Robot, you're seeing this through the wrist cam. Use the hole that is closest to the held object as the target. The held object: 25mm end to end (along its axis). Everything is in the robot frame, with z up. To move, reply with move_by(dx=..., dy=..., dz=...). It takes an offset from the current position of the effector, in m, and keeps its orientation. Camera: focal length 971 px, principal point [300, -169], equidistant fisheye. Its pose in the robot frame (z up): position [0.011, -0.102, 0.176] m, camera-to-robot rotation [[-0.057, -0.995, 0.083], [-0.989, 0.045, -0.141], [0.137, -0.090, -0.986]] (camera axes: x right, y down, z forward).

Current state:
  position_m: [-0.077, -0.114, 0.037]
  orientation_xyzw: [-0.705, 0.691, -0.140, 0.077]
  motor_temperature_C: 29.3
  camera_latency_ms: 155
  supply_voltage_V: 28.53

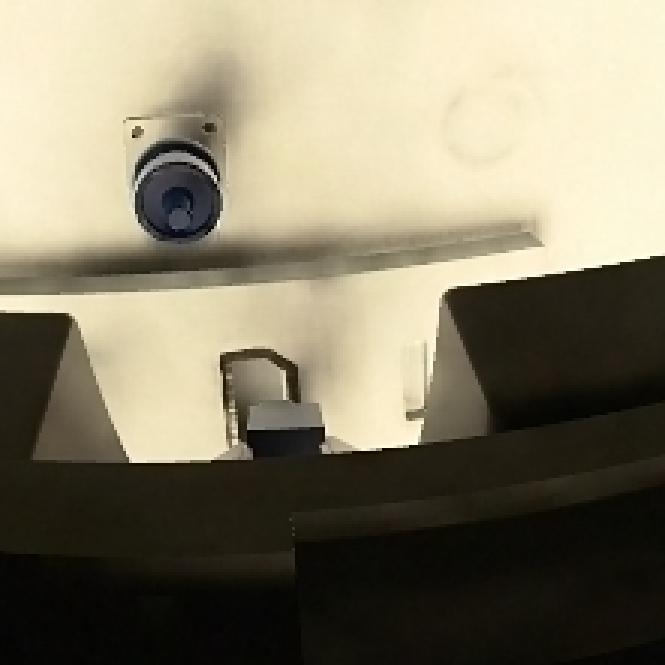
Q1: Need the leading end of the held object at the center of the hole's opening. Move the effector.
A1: move_by(dx=0.005, dy=0.003, dz=-0.008)
